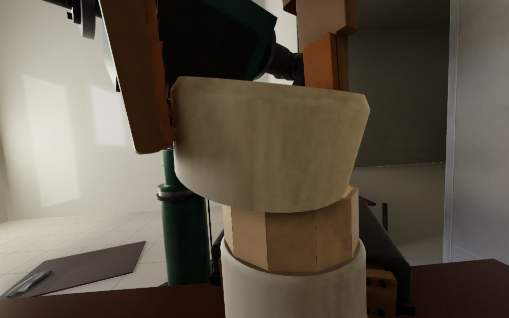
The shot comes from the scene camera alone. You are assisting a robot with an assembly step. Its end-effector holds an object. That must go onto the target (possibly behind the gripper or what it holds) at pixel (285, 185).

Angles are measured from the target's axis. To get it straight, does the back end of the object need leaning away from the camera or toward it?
Away from the camera

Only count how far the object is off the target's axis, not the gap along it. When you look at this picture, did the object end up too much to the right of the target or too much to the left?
left

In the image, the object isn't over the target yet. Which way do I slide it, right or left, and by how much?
Right, 8.2 mm

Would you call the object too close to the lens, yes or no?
Yes

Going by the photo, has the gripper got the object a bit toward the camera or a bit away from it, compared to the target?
A bit toward the camera, 10.1 mm.

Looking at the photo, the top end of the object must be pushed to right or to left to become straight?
left

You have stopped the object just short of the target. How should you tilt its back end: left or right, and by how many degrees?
Left, 10°
